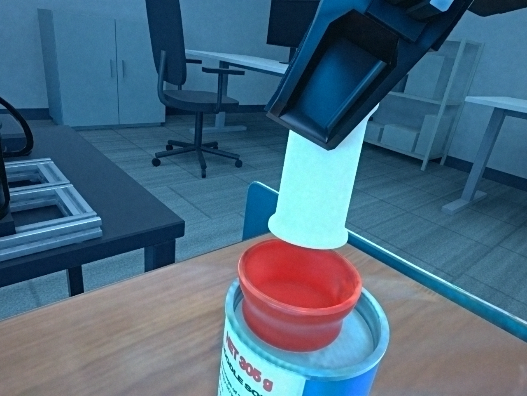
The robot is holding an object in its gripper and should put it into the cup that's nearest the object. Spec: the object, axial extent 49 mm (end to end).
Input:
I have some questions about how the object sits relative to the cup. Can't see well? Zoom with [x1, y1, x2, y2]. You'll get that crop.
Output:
[180, 110, 420, 350]
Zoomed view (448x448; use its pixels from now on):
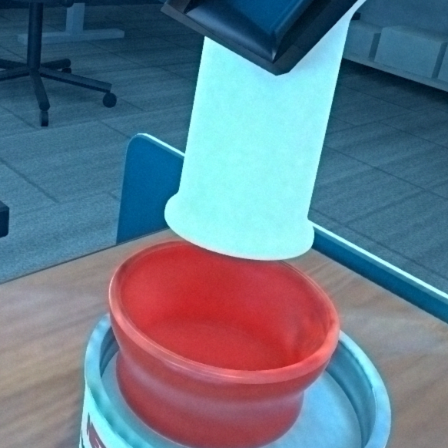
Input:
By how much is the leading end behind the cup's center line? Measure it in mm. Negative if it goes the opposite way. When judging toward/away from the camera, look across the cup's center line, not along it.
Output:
0.1
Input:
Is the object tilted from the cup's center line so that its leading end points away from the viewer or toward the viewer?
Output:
toward
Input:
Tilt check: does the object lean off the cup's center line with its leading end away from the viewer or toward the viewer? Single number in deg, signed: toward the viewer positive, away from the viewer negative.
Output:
6
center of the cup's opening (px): (224, 296)
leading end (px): (237, 227)
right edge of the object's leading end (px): (312, 242)
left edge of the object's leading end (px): (165, 212)
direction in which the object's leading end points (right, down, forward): [-0.14, 0.94, 0.30]
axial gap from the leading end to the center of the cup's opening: 16.3 mm
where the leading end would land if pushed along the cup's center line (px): (224, 296)
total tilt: 6 degrees
